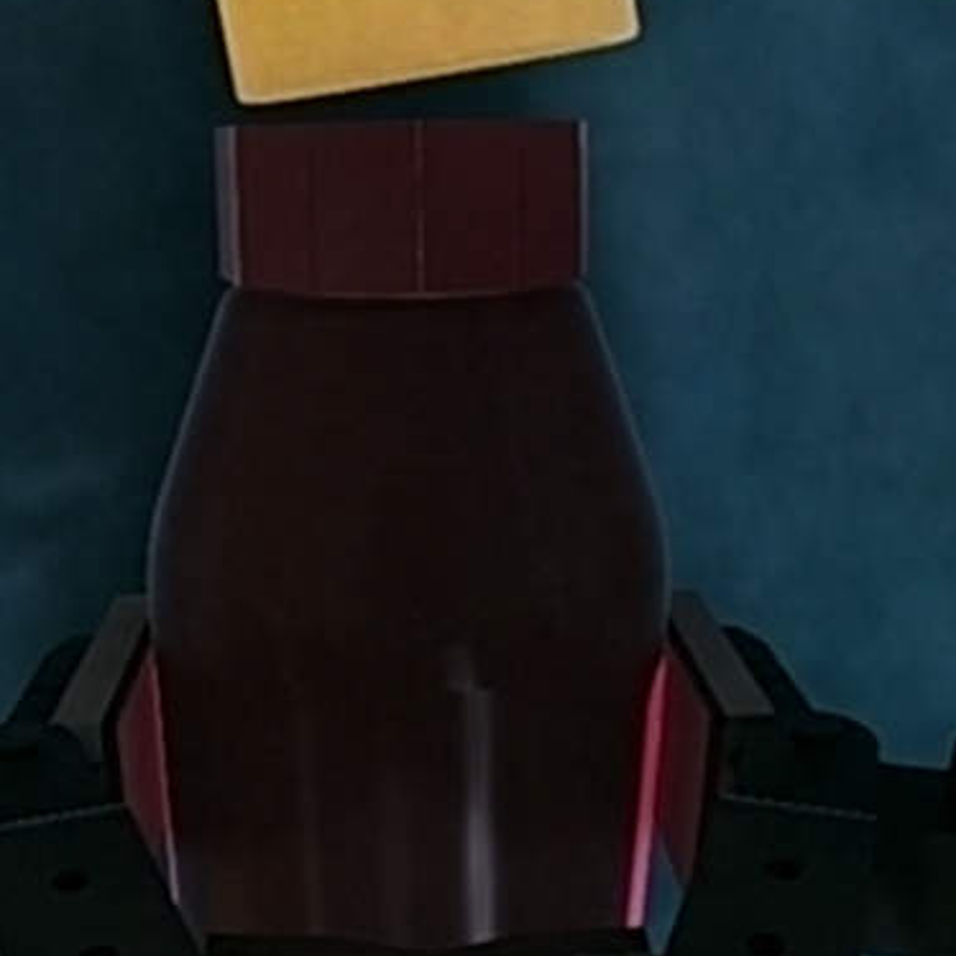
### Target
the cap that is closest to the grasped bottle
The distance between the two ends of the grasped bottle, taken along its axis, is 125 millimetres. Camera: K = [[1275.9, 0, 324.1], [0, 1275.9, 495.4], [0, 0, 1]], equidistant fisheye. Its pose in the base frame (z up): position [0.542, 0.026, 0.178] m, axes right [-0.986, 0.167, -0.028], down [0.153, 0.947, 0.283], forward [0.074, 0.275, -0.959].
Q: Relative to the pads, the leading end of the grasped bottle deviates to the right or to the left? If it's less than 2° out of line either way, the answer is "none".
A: none
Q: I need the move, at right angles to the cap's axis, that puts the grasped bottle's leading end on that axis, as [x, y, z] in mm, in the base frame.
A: [-5.2, -0.1, -8.5]
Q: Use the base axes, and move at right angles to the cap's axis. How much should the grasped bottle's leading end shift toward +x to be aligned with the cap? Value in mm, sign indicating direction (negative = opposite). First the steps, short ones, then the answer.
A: Move to the right ≈ 4.7 mm, along [-1.00, -0.02, 0.05]
Move further from the camera ≈ 8.8 mm, along [-0.05, 0.00, -1.00]
x: 4.7 × -1.0 + 8.8 × -0.05 = -5.1 mm
Final answer: -5.1
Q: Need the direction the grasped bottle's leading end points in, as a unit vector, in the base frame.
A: [-0.14, -0.99, 0.00]
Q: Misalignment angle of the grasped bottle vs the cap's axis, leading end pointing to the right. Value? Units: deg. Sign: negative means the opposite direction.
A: 9
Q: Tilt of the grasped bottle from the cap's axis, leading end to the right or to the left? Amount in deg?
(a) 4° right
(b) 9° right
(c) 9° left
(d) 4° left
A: b
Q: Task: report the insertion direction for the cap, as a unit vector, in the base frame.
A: [0.02, -1.00, 0.00]
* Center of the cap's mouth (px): (438, 68)
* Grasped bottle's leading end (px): (402, 121)
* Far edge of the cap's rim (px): (437, 74)
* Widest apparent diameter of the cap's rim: 360 px
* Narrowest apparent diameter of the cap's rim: 15 px
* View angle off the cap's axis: 88°
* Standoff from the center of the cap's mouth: 5.0 mm
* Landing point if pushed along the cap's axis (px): (393, 72)
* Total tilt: 9°
